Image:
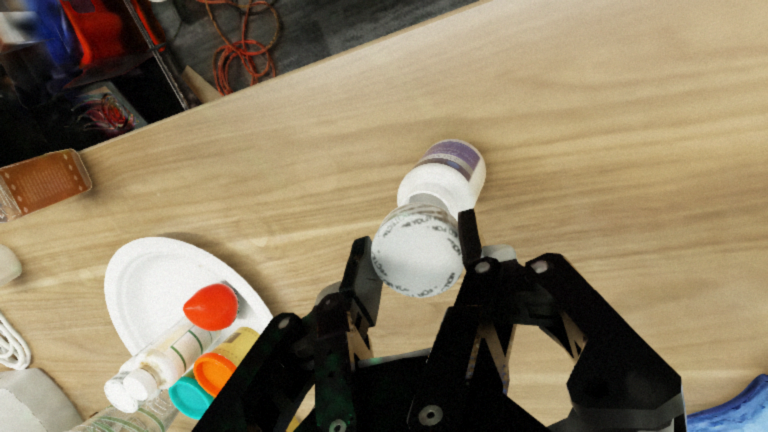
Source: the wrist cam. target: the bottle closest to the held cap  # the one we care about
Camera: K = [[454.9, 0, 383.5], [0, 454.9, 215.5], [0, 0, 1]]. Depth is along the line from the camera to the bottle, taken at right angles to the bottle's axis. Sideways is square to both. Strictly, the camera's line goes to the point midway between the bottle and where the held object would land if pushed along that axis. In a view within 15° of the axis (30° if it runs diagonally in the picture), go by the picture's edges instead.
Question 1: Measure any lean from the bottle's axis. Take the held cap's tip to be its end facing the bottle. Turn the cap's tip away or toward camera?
toward

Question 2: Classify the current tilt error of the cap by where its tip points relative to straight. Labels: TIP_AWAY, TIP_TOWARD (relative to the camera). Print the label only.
TIP_AWAY

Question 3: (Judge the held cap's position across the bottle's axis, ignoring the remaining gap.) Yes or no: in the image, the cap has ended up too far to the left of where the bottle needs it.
No

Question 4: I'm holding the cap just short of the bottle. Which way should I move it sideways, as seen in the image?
Left.

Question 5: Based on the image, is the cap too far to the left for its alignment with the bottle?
No

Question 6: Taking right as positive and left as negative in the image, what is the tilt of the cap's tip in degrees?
-6°

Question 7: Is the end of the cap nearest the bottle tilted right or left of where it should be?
left

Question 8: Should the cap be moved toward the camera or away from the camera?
away from the camera
